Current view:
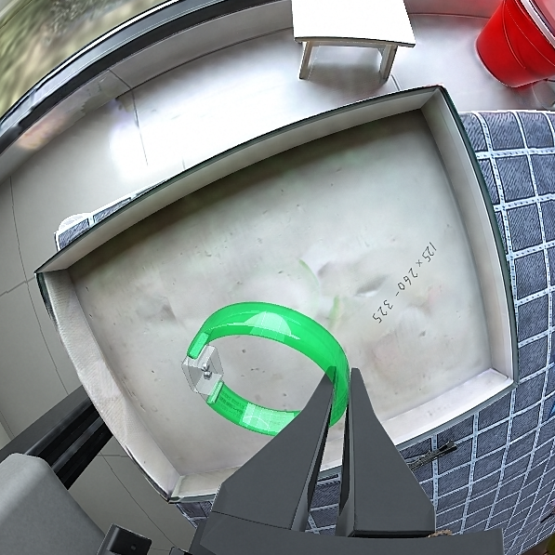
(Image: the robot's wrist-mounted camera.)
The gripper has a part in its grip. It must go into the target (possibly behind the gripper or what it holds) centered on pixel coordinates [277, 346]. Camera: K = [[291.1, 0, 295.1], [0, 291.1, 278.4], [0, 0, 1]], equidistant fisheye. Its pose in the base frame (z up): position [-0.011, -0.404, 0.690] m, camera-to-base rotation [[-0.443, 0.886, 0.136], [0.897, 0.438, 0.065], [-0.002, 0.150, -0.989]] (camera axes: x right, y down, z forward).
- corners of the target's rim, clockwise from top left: (34,272), (441,86), (520,383), (169,502)
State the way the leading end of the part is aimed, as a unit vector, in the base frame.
[-0.43, -0.01, -0.90]
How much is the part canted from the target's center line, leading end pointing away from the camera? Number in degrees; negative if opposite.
-24.7
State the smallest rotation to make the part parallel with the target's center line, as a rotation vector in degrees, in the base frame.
[1, -25, 0]
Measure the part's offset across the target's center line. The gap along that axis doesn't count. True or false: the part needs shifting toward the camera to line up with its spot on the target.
True
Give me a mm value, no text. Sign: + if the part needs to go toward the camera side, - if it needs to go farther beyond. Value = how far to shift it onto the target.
2
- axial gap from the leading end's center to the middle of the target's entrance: 24 mm
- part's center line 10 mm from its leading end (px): (265,385)
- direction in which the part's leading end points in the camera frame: [0.18, -0.52, 0.83]
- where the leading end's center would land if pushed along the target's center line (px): (274,349)
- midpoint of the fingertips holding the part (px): (343,375)
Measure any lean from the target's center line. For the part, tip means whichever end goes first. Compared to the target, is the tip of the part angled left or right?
Right.
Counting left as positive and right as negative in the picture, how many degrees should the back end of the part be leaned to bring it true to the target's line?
-6.2°
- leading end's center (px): (270,369)
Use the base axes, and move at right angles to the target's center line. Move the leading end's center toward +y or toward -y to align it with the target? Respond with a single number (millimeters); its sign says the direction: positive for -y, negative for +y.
0
